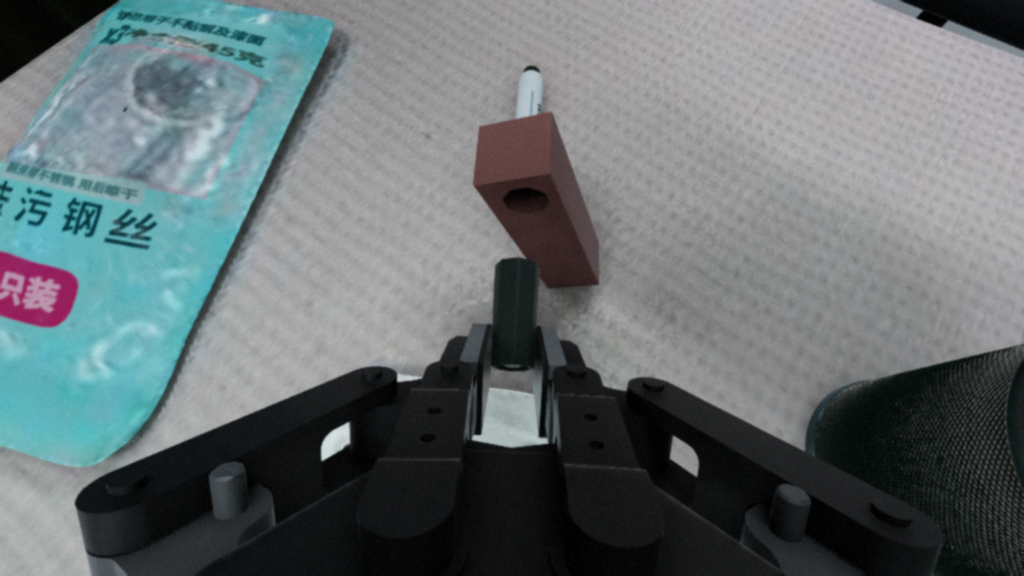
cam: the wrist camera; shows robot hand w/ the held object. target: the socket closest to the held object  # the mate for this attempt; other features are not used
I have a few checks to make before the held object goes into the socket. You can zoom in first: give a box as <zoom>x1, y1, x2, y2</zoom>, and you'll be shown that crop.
<zoom>370, 100, 680, 410</zoom>
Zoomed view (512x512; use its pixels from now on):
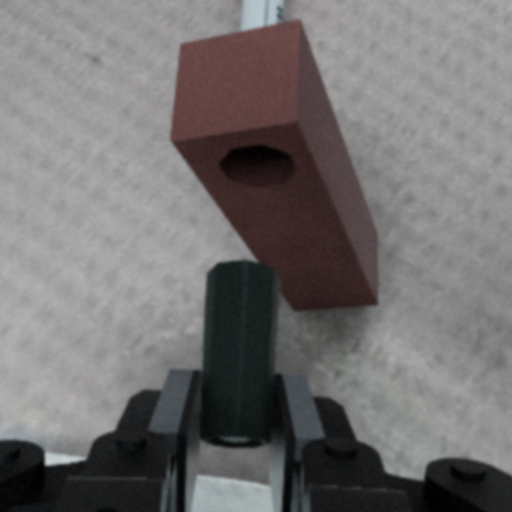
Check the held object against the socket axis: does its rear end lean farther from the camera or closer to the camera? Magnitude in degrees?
0 deg
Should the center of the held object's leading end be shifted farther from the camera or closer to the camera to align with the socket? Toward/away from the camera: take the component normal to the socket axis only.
closer
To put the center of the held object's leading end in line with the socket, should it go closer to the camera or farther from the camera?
closer
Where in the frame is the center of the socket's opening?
(258, 167)
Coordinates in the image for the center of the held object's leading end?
(243, 274)
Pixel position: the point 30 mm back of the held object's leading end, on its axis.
(237, 409)
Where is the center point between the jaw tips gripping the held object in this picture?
(235, 427)
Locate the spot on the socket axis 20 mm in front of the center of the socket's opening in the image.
(253, 248)
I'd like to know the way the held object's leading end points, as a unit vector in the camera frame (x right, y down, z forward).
[0.05, -0.93, 0.37]
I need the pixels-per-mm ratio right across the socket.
4.5
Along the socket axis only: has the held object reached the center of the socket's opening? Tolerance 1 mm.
no
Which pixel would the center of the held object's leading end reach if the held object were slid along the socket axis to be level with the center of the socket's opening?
(249, 182)
